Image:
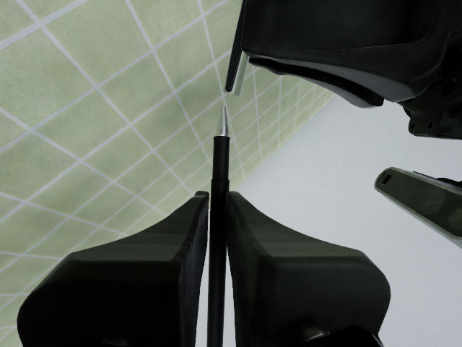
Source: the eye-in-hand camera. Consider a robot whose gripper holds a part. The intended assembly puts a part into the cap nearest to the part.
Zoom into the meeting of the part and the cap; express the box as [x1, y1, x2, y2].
[180, 60, 300, 180]
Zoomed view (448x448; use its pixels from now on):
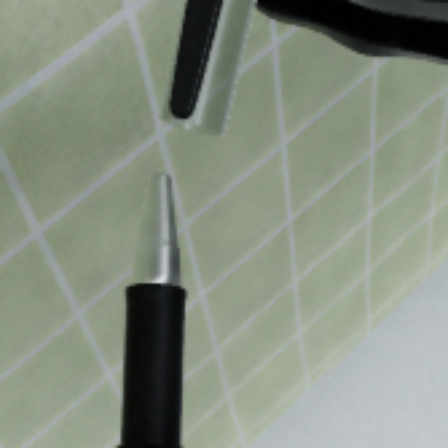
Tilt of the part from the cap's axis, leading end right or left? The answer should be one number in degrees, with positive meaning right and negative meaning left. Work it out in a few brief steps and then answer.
Leading end at (159, 176)
30 mm back along its center line: (152, 396)
If it were straight, that would be at (113, 385)
The difference has a component of 39.0 px right
At about 7.09 px/mm, that's 39.0 / 7.09 = 5.5 mm
Its back end leans asin(5.5 / 30) = 11° that way, so its leading end points left
=> -11
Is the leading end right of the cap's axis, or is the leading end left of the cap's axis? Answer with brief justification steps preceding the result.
Leading end at (159, 176), cap at (191, 127)
Gap along the axis ≈ 7.6 mm
Pushed straight in, it lands at (172, 118)
Its miss has a component of 20.8 px left
Scale that way ≈ 7.28 px/mm
Offset = 20.8 / 7.28 = 2.9 mm
=> left
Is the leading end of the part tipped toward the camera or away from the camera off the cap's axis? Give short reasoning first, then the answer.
If it were straight, the part would be seen about 88° from end-on
It's seen about 72° from end-on
Its back end leans 88 - 72 = 16° toward the camera, so its leading end points away from the camera
=> away
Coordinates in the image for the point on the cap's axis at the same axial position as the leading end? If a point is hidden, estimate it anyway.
(179, 182)
